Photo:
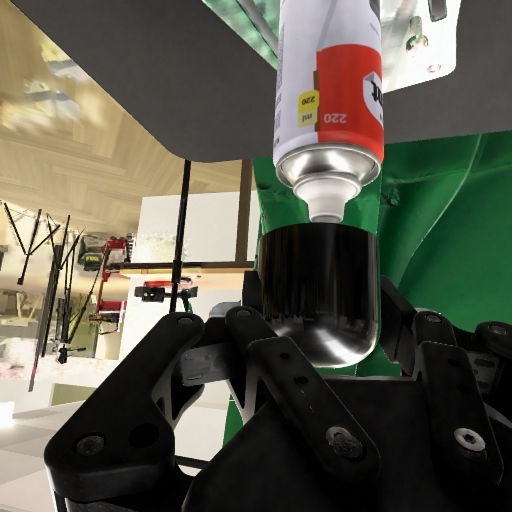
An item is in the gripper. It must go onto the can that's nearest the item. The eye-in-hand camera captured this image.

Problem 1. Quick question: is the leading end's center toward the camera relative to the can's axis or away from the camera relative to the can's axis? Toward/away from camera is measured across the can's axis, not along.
Toward
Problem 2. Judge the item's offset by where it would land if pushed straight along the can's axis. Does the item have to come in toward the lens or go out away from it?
out
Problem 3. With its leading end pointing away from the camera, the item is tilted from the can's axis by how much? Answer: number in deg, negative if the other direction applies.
4.9
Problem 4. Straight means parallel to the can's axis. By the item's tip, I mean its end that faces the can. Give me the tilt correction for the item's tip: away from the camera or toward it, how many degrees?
Toward the camera, 4.9°
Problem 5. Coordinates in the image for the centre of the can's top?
[326, 220]
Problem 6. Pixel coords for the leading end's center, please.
[317, 245]
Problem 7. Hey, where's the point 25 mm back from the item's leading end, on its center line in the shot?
[316, 299]
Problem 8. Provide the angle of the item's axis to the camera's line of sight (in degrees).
70.0
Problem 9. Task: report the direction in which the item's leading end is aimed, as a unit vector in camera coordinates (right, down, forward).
[0.06, -0.95, 0.31]
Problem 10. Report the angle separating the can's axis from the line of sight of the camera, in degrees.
71.0
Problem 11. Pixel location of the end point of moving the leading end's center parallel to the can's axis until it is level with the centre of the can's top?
[317, 218]
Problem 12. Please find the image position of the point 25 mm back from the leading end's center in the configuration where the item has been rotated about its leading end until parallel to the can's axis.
[316, 300]
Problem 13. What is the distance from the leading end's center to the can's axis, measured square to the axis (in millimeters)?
5.2
